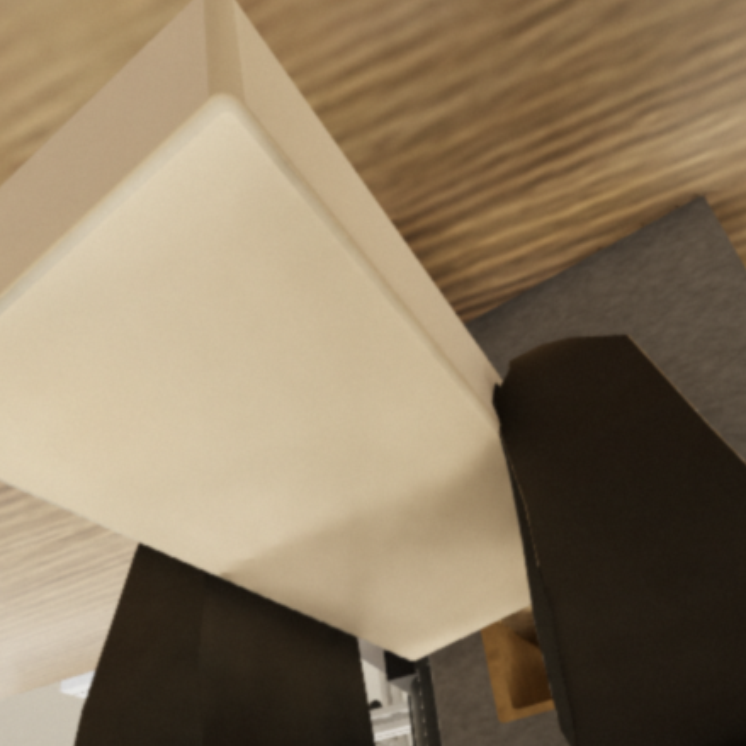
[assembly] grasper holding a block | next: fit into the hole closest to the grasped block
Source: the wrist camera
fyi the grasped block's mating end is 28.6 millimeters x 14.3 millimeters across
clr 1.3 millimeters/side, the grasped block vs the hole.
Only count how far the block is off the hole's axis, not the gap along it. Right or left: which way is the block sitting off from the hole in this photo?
left
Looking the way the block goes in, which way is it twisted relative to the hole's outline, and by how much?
Counterclockwise, 8°
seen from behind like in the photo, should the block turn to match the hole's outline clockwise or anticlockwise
clockwise
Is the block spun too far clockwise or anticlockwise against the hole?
anticlockwise
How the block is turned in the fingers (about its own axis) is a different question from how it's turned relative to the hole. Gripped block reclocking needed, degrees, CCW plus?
-7°
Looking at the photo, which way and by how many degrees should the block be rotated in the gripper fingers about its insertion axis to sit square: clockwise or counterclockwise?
clockwise, 7°
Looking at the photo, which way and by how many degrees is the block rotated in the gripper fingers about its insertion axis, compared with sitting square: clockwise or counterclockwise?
counterclockwise, 7°
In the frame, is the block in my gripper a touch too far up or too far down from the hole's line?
up
